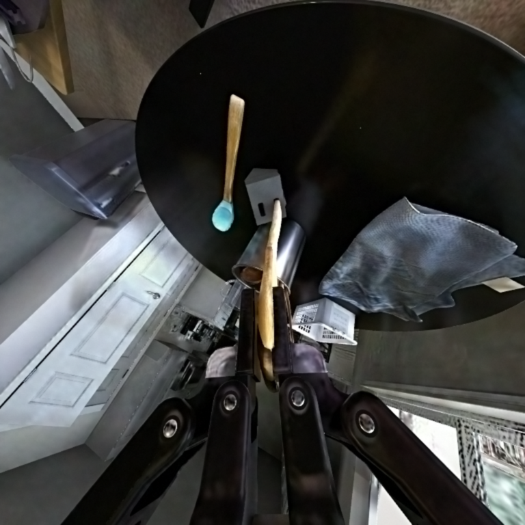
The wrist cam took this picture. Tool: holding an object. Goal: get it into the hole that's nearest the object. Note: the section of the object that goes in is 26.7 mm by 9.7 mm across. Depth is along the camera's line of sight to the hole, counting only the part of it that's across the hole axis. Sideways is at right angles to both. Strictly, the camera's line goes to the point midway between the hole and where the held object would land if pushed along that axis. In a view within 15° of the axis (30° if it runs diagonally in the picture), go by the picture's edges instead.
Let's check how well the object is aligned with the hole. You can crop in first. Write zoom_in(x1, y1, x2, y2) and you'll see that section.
zoom_in(230, 160, 330, 260)
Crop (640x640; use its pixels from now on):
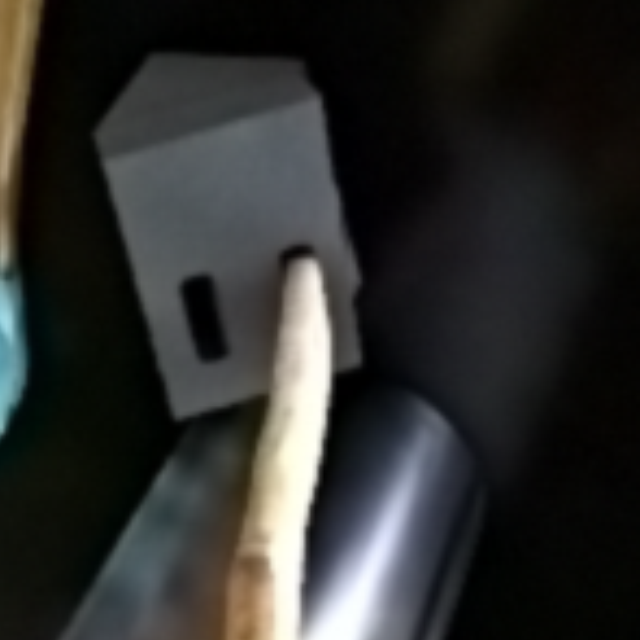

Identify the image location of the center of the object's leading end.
[308, 301]

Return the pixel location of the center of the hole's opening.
[303, 290]

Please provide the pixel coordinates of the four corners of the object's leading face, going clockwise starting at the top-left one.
[286, 259], [314, 253], [330, 342], [303, 348]

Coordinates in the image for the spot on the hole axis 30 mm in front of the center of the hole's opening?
[327, 328]

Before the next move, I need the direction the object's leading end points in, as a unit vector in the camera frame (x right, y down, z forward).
[0.10, -0.51, 0.85]

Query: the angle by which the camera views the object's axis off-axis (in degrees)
13

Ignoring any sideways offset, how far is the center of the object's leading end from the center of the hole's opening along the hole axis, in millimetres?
Unclear at this size: roughly 0 to 29 mm. A closer look would help.

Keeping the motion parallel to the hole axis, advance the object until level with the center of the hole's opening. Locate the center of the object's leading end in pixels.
[302, 291]

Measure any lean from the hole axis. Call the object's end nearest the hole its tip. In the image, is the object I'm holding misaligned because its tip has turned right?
Yes

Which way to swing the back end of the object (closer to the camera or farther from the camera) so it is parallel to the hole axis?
farther

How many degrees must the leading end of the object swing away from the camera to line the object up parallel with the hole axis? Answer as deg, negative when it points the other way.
-14

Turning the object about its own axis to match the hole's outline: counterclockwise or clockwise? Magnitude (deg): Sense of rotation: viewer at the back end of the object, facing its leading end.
0 degrees

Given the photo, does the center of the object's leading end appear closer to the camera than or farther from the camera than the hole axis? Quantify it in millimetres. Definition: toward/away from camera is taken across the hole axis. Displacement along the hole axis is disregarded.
0.0 mm
